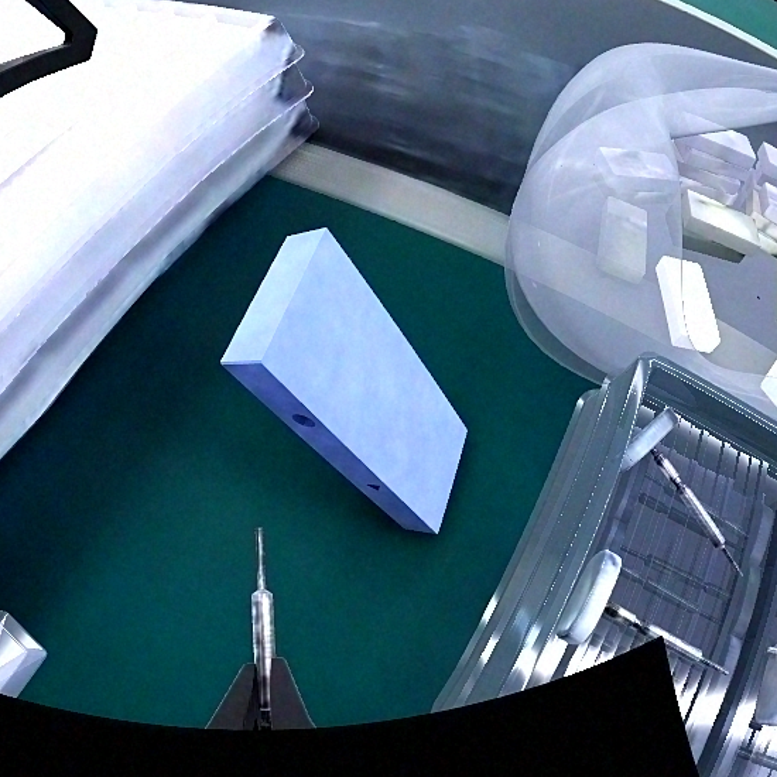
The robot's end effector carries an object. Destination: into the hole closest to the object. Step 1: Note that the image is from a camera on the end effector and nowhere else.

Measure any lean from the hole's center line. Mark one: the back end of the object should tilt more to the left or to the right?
left

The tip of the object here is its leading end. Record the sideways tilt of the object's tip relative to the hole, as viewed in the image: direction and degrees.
Left, 25°
